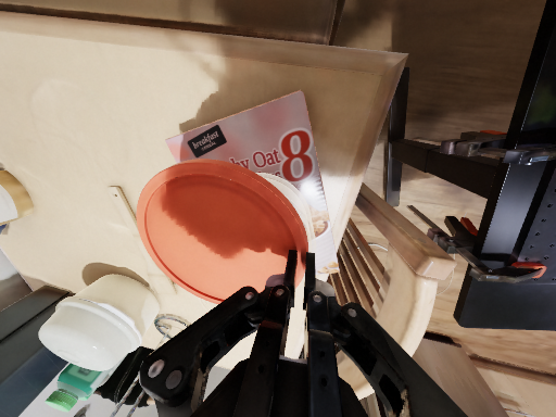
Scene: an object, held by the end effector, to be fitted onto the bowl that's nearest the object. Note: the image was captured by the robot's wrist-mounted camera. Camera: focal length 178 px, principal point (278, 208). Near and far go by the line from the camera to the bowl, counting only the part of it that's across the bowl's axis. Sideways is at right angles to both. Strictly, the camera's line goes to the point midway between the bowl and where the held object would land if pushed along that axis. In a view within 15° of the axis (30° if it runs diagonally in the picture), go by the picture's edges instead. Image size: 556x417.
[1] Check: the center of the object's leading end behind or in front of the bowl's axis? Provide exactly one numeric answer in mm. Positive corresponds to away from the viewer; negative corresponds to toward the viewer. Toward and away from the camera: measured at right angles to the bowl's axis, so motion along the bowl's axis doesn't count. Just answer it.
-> -14
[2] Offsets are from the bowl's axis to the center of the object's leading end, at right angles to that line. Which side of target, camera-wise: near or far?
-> Near.
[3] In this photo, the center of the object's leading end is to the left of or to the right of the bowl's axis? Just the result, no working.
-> left
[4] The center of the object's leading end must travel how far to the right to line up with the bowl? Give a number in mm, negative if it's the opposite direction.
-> 25
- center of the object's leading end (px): (222, 244)
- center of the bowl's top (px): (248, 248)
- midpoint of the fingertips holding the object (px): (301, 259)
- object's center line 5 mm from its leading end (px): (220, 248)
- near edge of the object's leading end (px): (258, 174)
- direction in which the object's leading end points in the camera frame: [0.17, -0.45, 0.88]
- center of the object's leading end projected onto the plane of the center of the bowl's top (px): (233, 228)
